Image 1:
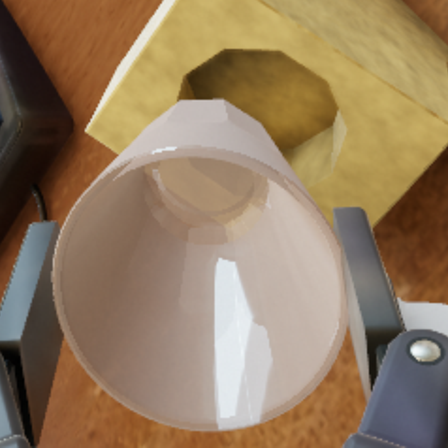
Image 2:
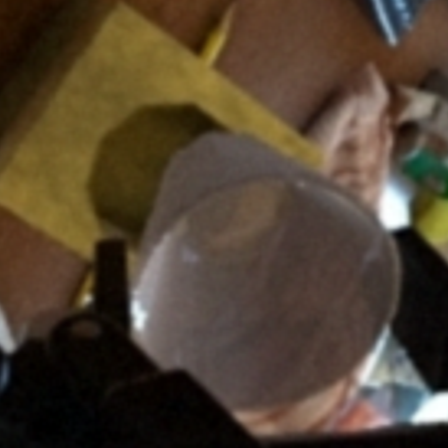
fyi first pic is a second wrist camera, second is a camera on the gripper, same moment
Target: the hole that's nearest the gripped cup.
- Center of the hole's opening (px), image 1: (256, 125)
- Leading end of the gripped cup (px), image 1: (206, 161)
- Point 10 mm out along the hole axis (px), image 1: (253, 146)
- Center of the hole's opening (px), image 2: (168, 182)
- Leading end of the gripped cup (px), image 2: (223, 190)
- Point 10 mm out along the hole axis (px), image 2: (176, 191)
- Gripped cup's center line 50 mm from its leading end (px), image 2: (261, 287)
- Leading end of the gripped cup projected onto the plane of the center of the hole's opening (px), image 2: (207, 176)
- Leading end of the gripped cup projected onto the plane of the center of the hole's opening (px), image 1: (215, 127)
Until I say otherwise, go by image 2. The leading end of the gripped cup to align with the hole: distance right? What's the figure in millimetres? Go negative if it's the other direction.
-11.6
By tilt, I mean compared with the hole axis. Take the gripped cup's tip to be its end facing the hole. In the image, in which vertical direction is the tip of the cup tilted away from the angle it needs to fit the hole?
Up
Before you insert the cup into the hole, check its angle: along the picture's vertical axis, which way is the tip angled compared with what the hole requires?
Up
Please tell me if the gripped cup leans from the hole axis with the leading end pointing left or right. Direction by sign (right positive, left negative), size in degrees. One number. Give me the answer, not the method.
+7.6
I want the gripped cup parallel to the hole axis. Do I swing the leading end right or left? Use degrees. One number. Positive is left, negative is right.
+7.6
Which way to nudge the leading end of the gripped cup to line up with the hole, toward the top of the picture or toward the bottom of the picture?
Down
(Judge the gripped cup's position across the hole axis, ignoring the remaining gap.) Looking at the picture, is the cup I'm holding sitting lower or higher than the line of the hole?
higher
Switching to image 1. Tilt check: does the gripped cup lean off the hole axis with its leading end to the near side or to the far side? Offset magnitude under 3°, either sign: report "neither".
Far side
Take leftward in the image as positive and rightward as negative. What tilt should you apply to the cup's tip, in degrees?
-5.1°
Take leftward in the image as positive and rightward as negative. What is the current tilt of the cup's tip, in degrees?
5.1°
